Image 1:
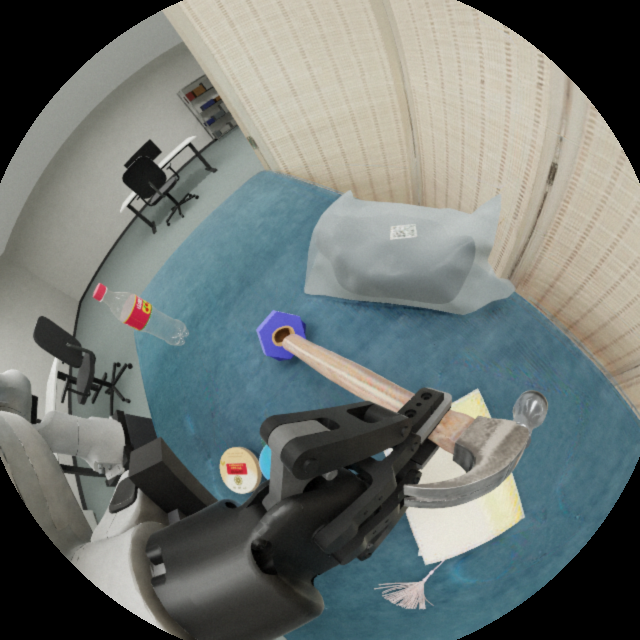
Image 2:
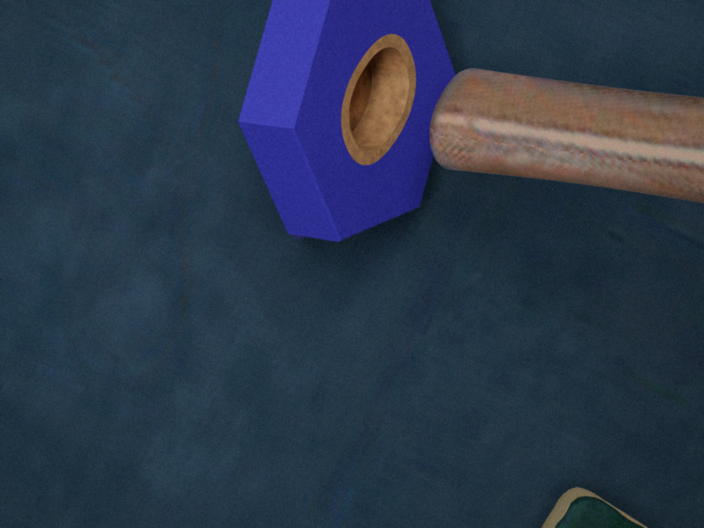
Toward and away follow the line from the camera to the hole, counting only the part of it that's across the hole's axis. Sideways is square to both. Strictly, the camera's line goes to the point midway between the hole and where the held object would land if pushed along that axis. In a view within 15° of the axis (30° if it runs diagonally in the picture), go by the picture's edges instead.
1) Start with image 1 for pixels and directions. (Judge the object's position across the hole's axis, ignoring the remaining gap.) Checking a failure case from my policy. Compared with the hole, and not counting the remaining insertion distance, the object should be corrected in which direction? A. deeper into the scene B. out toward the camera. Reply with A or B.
B
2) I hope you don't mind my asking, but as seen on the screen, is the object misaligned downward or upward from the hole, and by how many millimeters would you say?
Downward, 2.0 mm
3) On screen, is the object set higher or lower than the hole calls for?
lower
